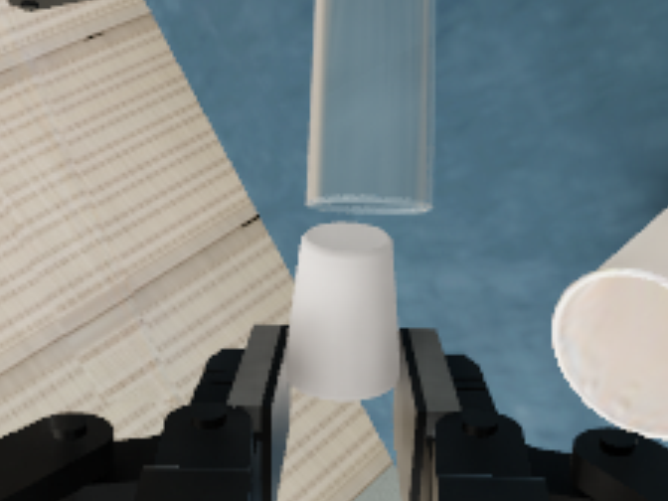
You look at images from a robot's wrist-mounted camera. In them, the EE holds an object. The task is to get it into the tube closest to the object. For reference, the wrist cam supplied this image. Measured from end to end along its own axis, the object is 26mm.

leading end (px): (347, 236)
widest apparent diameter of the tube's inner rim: 112 px
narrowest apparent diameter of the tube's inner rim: 10 px
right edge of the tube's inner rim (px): (425, 210)
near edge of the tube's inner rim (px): (370, 203)
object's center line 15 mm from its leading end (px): (344, 317)
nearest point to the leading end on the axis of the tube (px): (368, 236)
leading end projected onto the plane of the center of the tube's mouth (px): (348, 208)
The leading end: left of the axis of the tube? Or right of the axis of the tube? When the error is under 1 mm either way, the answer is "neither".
left
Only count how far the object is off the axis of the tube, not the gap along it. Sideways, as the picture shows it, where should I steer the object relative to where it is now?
Further right
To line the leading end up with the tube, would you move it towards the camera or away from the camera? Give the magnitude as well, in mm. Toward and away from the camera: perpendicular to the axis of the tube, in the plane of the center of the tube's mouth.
Hard to tell from this view: probably between 7.0 mm towards and 16.0 mm away. A closer look or another angle would help.
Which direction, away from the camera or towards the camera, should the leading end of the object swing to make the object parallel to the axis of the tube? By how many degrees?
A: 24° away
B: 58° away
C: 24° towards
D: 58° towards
A
